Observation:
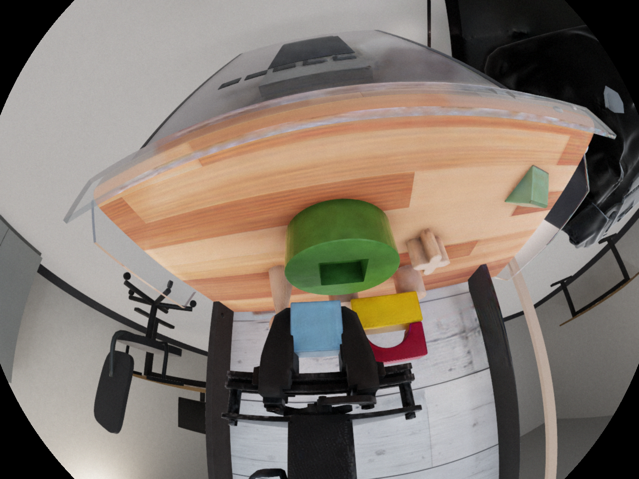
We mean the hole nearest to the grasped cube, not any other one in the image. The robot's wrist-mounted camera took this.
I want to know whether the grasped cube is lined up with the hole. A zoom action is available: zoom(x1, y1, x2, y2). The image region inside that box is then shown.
zoom(240, 210, 420, 390)
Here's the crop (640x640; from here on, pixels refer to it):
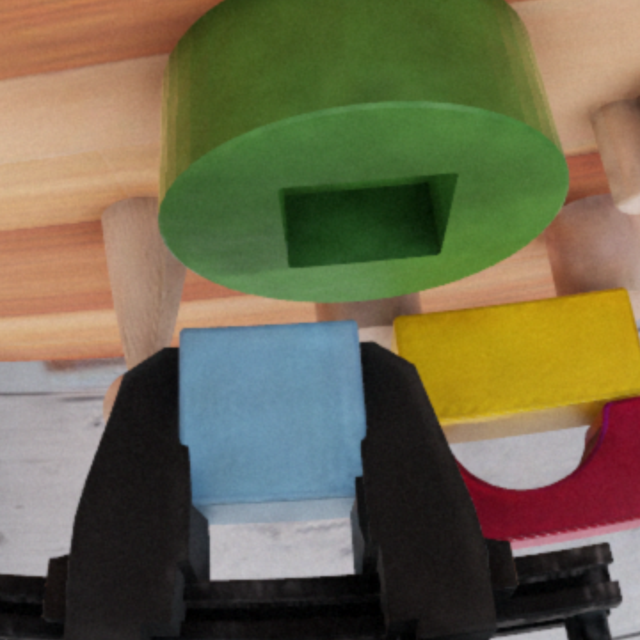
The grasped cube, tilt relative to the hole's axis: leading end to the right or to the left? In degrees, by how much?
right, 1°
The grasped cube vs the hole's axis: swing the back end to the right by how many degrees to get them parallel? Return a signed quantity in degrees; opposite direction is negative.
1
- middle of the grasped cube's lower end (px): [272, 352]
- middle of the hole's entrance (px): [366, 225]
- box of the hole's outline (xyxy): [277, 172, 458, 268]
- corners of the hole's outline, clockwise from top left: [277, 188], [458, 172], [440, 254], [288, 268]
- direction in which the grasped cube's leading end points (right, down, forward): [-0.04, -0.81, 0.58]
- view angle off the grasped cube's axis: 71°
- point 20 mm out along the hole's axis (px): [378, 324]
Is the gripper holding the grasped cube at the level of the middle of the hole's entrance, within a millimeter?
no
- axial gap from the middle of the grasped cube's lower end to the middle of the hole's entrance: 23.5 mm
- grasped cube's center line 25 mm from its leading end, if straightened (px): [280, 491]
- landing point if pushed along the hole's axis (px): [265, 234]
